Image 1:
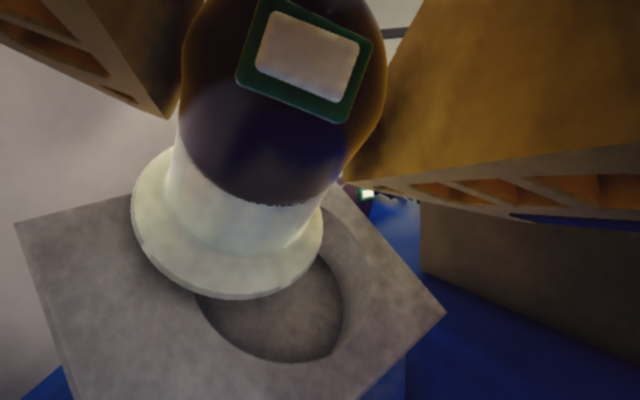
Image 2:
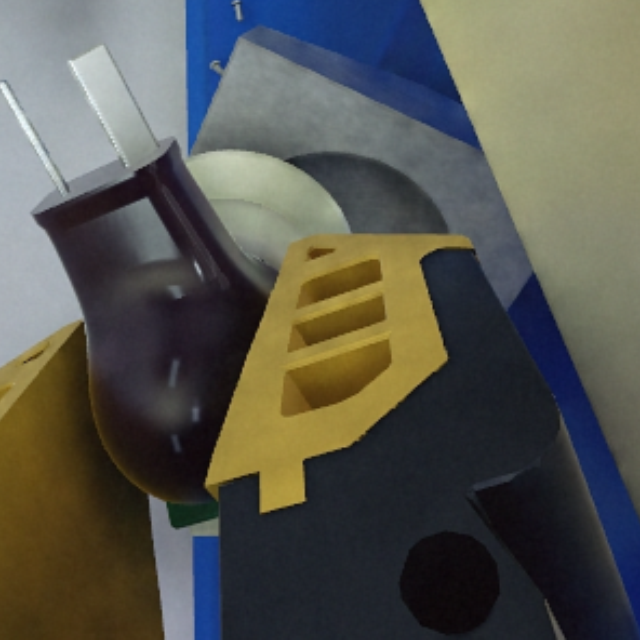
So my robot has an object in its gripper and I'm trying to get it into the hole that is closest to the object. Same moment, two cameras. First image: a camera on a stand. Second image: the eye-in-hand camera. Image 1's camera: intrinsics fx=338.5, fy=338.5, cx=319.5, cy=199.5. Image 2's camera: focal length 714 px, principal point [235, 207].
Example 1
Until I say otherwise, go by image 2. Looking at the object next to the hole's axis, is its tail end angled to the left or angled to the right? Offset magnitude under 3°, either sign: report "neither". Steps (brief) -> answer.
Leading end at [236, 261]
50 mm back along its center line: [196, 418]
If it were straight, that would be at [166, 403]
The difference has a component of 33.3 px to the right
At about 7.03 px/mm, that's 33.3 / 7.03 = 4.7 mm
Its tail end leans asin(4.7 / 50) = 5° that way, so its leading end points to the left
Answer: right

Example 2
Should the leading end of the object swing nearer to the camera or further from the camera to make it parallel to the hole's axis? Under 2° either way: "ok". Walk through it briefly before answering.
Leading end at [236, 261]
50 mm back along its center line: [196, 418]
If it were straight, that would be at [166, 403]
The difference has a component of 5.1 px further from the camera
At about 5.74 px/mm, that's 5.1 / 5.74 = 0.9 mm
Its tail end leans asin(0.9 / 50) = 1° that way, so its leading end points nearer to the camera
Answer: ok

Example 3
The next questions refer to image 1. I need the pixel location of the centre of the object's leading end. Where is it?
[236, 210]

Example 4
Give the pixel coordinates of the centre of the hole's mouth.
[288, 263]

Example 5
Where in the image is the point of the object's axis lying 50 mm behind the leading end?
[303, 43]

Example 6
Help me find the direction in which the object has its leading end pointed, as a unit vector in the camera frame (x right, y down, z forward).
[-0.39, 0.55, 0.74]

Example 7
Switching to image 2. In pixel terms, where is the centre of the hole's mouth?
[331, 267]

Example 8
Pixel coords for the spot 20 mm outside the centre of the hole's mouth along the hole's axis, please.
[323, 312]

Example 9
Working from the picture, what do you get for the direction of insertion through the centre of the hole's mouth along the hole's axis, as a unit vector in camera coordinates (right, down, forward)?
[0.20, -0.33, 0.92]

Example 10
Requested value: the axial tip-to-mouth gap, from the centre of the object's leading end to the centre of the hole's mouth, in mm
4.4 mm

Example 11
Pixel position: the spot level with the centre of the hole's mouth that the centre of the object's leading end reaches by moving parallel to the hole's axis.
[240, 253]

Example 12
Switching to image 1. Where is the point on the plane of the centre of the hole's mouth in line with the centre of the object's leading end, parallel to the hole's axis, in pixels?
[233, 220]
